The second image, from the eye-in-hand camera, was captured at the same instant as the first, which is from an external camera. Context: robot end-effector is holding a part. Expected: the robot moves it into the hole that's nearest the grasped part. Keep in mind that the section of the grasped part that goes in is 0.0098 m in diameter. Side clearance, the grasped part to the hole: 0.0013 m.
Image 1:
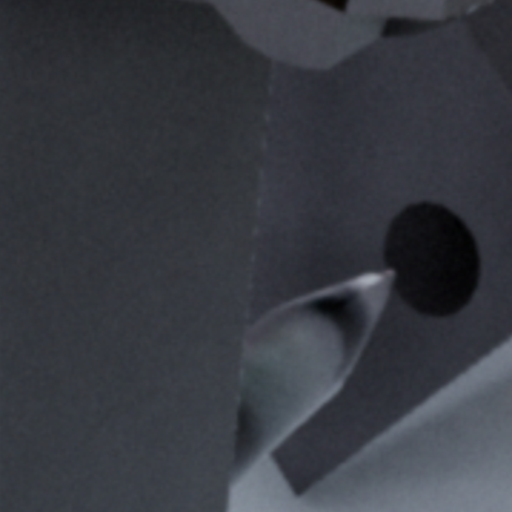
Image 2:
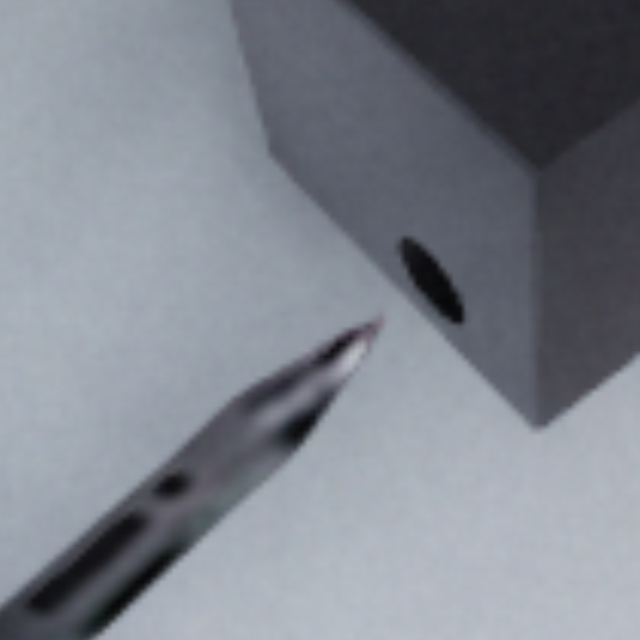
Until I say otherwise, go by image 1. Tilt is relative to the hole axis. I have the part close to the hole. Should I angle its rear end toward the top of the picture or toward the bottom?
Top

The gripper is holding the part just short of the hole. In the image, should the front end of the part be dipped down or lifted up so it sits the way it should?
down

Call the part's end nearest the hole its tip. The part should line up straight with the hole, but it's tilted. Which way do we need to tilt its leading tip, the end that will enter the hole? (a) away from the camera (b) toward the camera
b

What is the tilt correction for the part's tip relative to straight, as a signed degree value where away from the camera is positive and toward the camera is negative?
-4°

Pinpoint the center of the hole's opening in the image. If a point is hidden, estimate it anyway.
[430, 260]

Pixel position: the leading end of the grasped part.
[391, 274]

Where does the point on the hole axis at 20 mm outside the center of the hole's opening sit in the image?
[312, 306]

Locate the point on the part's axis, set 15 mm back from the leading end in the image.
[320, 336]

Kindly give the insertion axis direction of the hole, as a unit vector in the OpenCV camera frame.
[0.65, -0.32, 0.69]

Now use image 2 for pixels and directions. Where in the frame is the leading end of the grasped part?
[384, 318]

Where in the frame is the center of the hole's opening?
[431, 281]

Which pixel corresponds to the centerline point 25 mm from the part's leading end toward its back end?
[224, 461]

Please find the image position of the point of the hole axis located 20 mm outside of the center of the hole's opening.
[295, 378]

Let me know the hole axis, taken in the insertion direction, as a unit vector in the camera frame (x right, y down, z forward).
[0.80, -0.56, 0.21]

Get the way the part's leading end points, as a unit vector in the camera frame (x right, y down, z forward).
[0.75, -0.67, 0.03]

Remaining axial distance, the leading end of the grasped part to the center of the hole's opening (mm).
7 mm

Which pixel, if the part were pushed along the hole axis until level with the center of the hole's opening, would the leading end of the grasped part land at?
[433, 283]

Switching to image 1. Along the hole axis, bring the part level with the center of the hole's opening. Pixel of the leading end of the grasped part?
[432, 258]
